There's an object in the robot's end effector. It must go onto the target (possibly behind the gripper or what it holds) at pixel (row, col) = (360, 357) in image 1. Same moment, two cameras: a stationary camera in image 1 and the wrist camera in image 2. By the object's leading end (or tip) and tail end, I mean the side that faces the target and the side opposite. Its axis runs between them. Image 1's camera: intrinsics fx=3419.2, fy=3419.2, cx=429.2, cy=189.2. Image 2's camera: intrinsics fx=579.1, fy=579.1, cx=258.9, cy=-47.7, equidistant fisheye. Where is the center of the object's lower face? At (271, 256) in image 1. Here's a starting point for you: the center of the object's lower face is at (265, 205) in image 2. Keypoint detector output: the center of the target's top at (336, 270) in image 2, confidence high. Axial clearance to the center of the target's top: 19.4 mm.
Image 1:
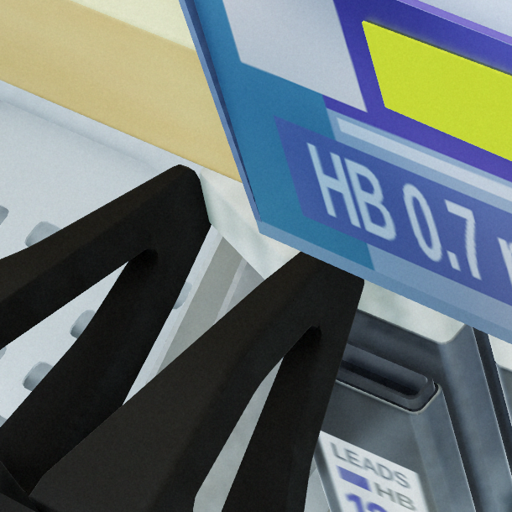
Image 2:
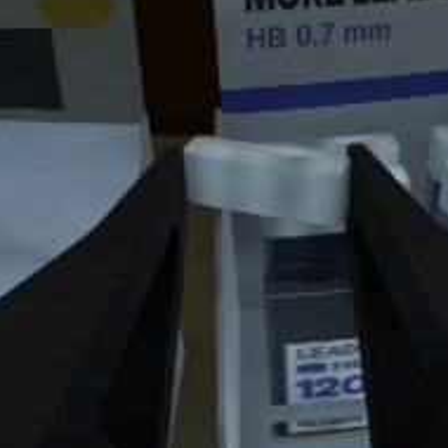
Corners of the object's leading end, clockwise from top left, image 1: (205, 219), (245, 199), (338, 293), (297, 314)
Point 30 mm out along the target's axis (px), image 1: (322, 241)
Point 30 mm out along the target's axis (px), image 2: (341, 157)
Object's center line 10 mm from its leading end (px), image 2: (264, 161)
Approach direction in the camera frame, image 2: [0.04, 0.98, 0.21]
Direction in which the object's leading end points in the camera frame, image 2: [0.02, 0.99, 0.14]
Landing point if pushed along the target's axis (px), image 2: (268, 274)
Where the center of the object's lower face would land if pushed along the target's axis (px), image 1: (294, 332)
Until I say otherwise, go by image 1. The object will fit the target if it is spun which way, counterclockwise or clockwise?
counterclockwise
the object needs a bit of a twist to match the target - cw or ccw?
ccw
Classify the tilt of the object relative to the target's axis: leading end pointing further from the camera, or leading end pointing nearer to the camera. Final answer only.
Nearer
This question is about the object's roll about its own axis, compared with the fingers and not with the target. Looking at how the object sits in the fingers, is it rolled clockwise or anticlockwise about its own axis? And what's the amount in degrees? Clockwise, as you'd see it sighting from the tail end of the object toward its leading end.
Clockwise, 19.2 deg
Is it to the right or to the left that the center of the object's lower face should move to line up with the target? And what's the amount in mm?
Right, 9.2 mm
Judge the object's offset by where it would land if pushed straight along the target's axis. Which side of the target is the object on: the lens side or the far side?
the far side
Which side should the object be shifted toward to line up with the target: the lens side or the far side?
the lens side
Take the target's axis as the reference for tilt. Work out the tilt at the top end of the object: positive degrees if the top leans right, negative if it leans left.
+3.9°
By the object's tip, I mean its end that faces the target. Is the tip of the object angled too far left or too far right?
Too far left
